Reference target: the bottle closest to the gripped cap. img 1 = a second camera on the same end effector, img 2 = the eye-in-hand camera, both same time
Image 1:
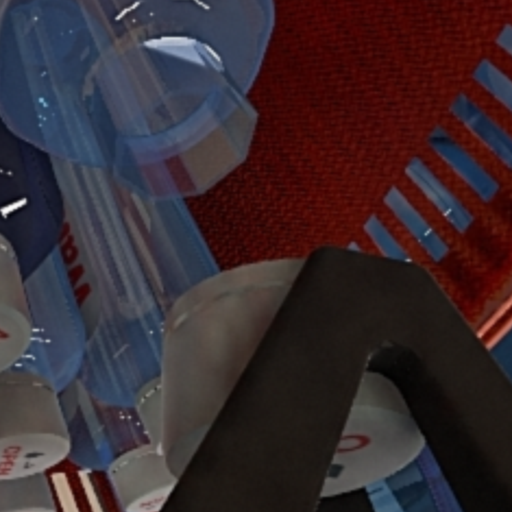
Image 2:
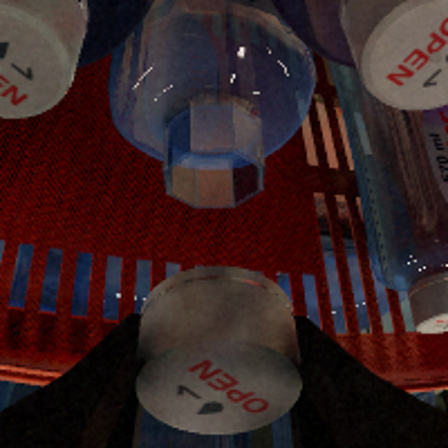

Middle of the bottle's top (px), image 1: (185, 146)
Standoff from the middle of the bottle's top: 37.4 mm
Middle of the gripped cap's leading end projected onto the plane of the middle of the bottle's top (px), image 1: (183, 149)
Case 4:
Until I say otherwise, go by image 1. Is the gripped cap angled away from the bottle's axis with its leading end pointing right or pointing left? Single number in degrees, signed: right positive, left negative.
20
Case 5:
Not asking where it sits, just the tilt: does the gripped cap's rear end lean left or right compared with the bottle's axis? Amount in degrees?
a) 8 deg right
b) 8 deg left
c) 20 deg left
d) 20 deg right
c
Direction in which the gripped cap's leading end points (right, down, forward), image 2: [-0.03, -0.41, 0.91]
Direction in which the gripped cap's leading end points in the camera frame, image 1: [-0.07, -0.61, 0.79]
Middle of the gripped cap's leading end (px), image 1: (283, 331)
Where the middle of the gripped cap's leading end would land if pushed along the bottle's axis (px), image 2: (211, 180)
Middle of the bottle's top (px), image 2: (214, 180)
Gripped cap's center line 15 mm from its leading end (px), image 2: (218, 376)
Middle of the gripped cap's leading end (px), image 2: (217, 321)
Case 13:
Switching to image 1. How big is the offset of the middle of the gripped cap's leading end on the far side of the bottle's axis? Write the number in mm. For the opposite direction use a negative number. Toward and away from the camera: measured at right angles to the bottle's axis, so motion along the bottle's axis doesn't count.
0.4
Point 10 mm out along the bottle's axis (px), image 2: (215, 214)
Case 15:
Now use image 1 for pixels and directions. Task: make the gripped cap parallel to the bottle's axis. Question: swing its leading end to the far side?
No
